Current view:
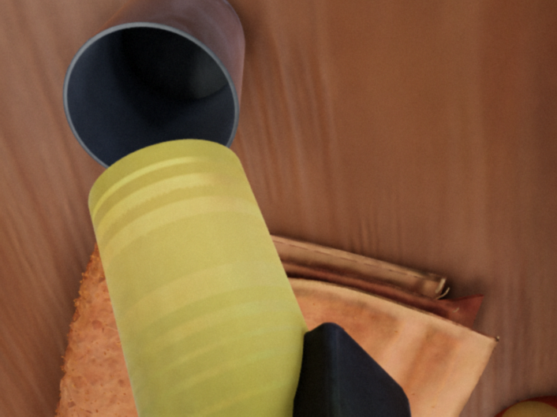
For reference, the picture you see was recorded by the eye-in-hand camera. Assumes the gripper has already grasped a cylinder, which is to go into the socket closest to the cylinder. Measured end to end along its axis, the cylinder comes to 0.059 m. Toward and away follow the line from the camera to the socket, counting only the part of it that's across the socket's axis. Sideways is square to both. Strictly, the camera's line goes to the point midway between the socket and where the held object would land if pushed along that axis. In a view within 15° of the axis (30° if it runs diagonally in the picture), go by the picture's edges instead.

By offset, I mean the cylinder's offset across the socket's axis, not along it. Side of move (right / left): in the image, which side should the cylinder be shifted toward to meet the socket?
Left
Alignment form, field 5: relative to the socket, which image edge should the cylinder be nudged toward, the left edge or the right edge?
Left edge
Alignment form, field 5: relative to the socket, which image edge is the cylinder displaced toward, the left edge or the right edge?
Right edge
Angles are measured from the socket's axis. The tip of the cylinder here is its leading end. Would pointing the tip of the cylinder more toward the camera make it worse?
Yes
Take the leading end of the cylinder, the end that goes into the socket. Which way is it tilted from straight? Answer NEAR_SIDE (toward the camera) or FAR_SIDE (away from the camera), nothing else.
NEAR_SIDE
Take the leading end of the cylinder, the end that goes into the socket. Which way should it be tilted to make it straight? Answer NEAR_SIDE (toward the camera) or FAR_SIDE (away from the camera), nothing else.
FAR_SIDE
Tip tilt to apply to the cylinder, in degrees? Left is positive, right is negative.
-29°
